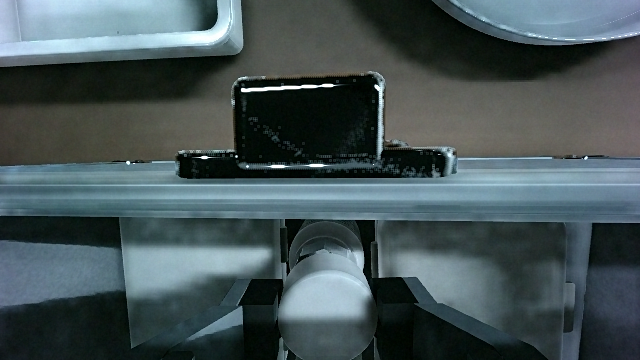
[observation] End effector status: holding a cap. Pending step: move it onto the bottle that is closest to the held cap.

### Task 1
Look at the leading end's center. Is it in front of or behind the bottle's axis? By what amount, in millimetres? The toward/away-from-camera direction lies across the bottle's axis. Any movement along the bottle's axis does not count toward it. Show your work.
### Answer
Leading end at [326, 293], bottle at [322, 281]
Gap along the axis ≈ 4.7 mm
Pushed straight on, it lands at [327, 286]
Its miss has a component of 4.5 px away from the viewer
Scale that way ≈ 2.61 px/mm
Offset = 4.5 / 2.61 = 1.7 mm
Answer: behind, 1.7 mm
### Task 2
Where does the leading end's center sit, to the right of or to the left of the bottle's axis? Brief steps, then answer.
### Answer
Leading end at [326, 293], bottle at [322, 281]
Gap along the axis ≈ 4.7 mm
Pushed straight on, it lands at [327, 286]
Its miss has a component of 5.5 px to the right
Scale that way ≈ 2.77 px/mm
Offset = 5.5 / 2.77 = 2.0 mm
Answer: right
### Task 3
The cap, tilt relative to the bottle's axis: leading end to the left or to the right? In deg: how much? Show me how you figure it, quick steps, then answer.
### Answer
Leading end at [326, 293]
10 mm back along its center line: [327, 311]
If it were straight, that would be at [323, 311]
The difference has a component of 3.6 px to the right
At about 3.29 px/mm, that's 3.6 / 3.29 = 1.1 mm
Its tail end leans asin(1.1 / 10) = 6° that way, so its leading end points to the left
Answer: left, 6°
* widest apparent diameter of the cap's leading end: 86 px
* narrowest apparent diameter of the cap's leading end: 81 px
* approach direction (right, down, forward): [0.09, -0.10, 0.99]
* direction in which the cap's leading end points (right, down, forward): [-0.01, -0.11, 0.99]
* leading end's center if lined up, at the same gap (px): [321, 288]
